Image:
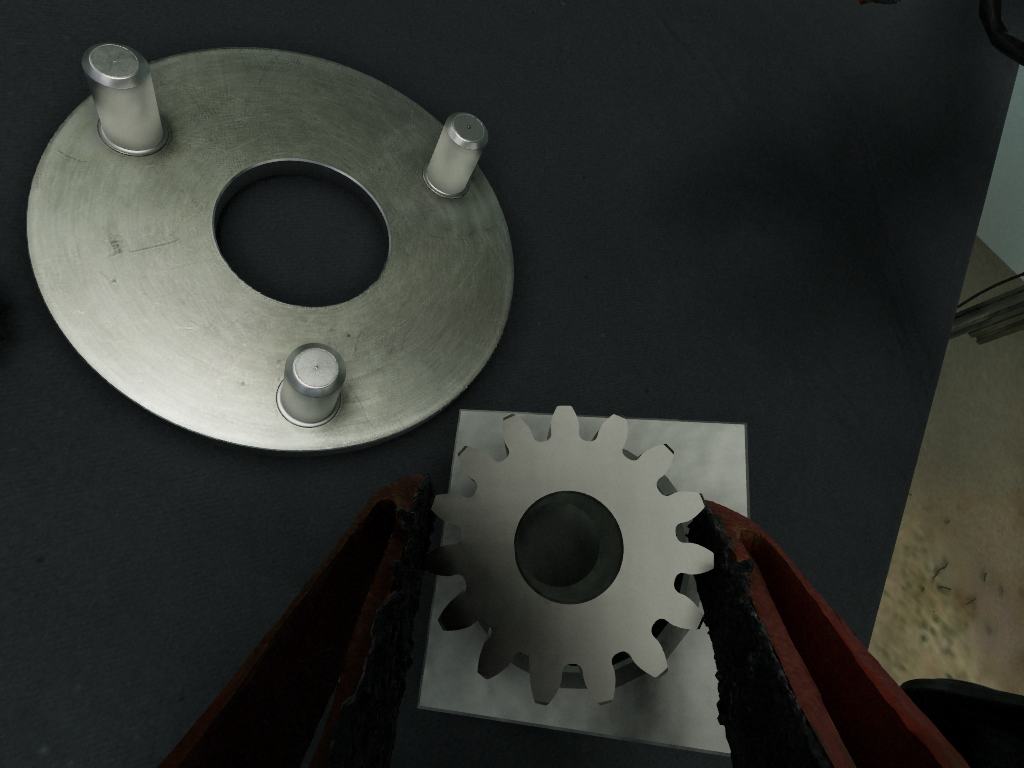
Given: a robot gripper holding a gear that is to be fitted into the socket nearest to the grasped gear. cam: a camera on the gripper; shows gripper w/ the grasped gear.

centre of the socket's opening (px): (580, 556)
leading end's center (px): (558, 543)
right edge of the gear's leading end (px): (672, 541)
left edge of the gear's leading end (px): (444, 546)
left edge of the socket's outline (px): (476, 558)
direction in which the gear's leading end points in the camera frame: [0.02, 0.25, 0.97]

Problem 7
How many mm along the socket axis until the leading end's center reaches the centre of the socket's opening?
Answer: Can't tell exactly from nearly end-on: probably 8 to 22 mm. A look from the side would settle it.
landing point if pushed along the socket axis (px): (565, 551)

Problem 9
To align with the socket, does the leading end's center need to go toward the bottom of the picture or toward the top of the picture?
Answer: down

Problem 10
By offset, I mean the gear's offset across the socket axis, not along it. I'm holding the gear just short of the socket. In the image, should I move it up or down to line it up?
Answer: down

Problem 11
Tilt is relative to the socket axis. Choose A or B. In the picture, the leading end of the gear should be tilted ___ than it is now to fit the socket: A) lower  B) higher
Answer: A

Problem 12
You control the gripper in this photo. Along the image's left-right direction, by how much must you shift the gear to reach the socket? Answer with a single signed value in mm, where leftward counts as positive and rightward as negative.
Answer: -3.1 mm

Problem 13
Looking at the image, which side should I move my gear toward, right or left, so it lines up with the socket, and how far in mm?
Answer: Right, 3.1 mm

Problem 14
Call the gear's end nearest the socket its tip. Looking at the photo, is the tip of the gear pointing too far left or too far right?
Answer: It's pointing too far left.

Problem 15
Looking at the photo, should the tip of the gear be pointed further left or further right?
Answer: It should be pointed further right.
